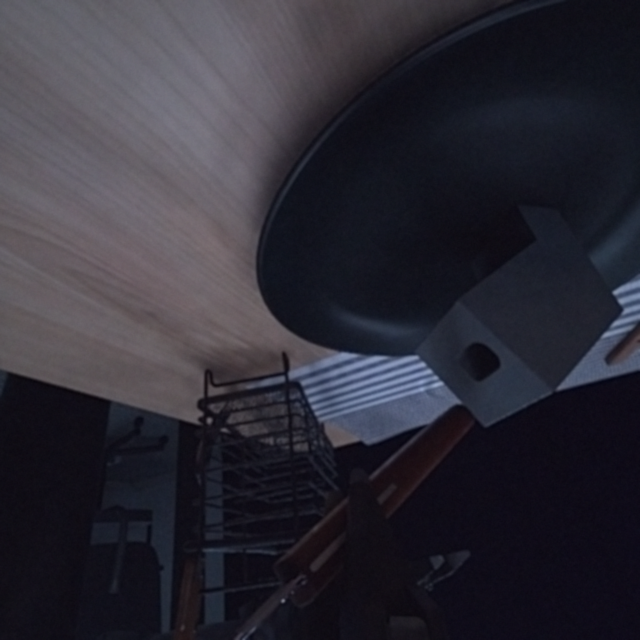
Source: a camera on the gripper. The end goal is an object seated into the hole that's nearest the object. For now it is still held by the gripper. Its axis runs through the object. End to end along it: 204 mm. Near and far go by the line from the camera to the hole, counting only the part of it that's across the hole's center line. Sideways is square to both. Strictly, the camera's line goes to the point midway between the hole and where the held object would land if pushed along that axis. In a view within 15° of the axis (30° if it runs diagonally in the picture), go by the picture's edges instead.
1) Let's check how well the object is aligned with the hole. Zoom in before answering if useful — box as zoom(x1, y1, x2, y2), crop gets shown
zoom(310, 280, 590, 560)
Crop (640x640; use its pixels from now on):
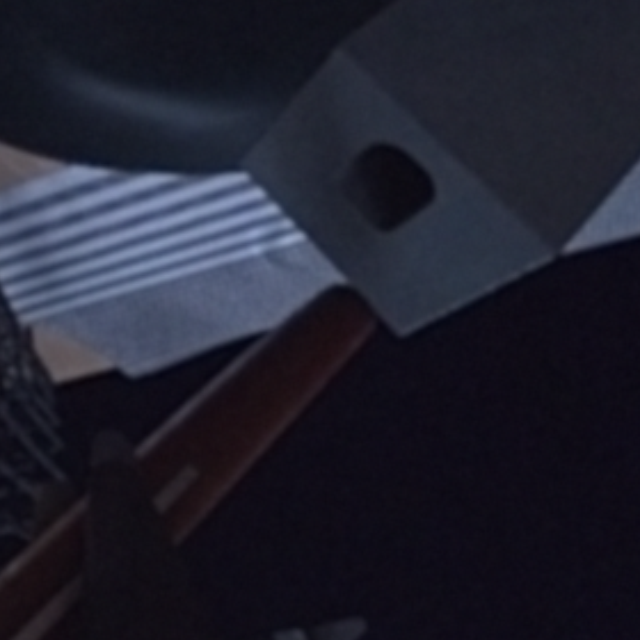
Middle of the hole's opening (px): (384, 185)
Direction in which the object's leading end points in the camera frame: [0.66, -0.21, 0.72]
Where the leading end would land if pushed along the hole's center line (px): (365, 287)
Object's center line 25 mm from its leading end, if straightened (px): (250, 400)
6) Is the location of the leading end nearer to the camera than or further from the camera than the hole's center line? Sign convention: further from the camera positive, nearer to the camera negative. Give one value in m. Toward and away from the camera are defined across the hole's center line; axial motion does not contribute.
0.025
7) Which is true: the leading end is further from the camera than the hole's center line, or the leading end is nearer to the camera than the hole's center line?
Further
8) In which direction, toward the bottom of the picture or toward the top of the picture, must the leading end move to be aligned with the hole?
Up
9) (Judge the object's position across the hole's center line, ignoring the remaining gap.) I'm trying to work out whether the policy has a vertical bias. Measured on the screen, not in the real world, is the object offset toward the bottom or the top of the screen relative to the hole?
Bottom
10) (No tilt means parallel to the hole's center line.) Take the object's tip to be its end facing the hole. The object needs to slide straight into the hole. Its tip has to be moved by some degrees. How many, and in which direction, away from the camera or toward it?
22 degrees, toward the camera.
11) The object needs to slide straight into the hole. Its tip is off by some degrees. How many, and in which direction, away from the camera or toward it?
22 degrees, away from the camera.
